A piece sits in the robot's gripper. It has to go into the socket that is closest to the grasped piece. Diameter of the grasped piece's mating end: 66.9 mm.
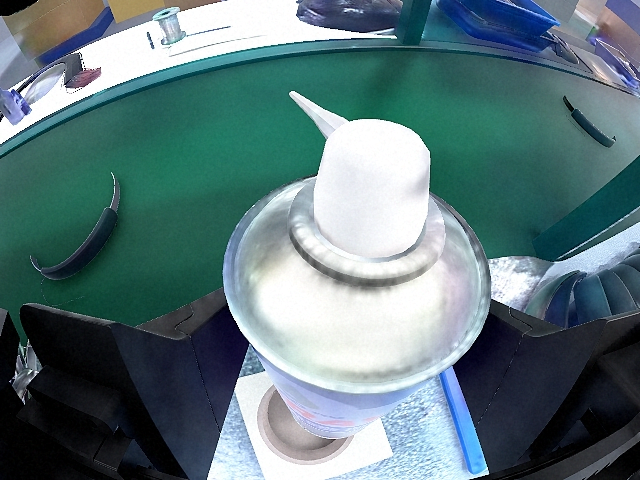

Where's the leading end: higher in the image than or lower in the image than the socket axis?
higher
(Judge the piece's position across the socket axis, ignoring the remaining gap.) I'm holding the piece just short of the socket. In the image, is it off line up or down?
up
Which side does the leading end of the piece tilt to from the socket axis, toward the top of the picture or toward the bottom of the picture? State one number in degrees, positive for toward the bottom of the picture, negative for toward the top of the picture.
+18
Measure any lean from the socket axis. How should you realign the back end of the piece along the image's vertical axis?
Tilt it down
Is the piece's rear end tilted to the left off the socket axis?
yes
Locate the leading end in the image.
(334, 393)
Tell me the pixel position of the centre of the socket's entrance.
(307, 420)
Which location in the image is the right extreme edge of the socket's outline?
(352, 419)
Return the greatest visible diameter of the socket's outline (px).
90 px
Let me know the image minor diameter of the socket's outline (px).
82 px
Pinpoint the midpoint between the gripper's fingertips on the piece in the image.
(342, 291)
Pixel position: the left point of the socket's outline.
(262, 418)
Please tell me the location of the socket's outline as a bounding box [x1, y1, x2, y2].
[262, 377, 352, 460]
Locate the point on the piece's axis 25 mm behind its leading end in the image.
(335, 386)
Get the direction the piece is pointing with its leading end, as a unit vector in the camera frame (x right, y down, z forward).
[0.00, 0.66, 0.75]
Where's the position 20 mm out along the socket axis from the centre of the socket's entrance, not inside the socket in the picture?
(307, 425)
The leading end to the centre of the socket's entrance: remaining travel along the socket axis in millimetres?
Hard to tell from nearly end-on: about 2 to 26 mm. A look from the side would settle it.
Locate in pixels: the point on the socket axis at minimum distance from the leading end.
(307, 423)
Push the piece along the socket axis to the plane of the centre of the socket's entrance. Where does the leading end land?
(332, 392)
